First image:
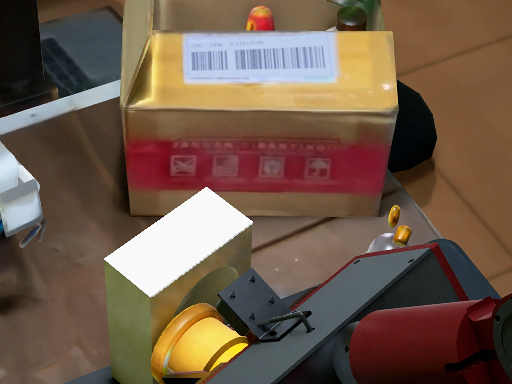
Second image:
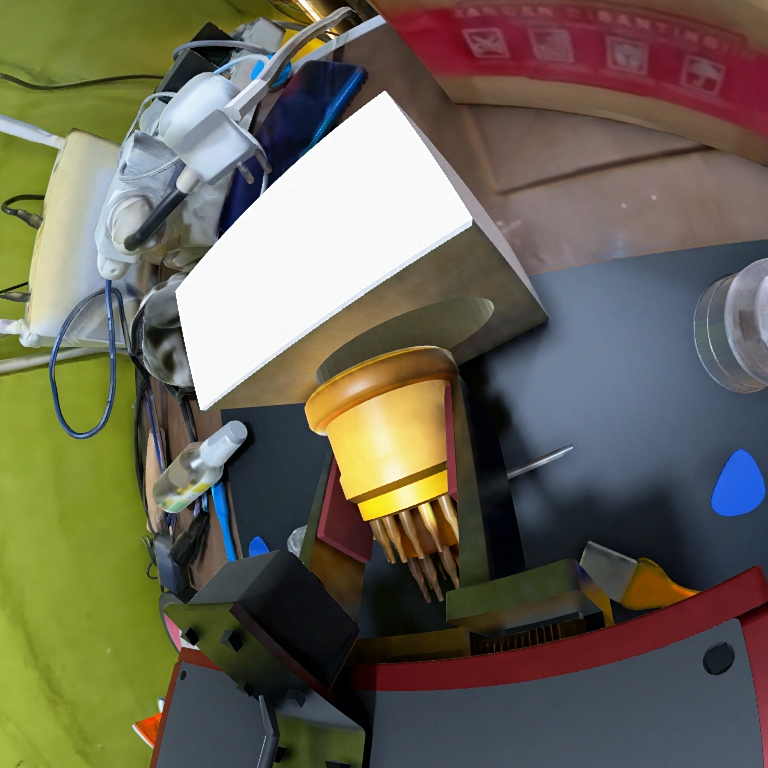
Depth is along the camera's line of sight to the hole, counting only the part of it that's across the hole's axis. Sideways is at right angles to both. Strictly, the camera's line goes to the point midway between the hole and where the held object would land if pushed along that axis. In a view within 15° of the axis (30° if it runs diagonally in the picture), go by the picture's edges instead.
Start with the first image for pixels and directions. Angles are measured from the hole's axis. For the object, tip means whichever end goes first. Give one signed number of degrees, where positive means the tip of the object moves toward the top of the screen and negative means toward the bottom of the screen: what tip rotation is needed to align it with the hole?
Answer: 3

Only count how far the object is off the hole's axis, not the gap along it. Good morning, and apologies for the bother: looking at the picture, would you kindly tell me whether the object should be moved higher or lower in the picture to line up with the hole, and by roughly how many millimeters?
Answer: Higher, by 25.4 mm

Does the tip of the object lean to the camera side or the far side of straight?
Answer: It leans to the far side, by 2°.

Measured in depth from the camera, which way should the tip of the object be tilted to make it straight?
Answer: Toward the camera
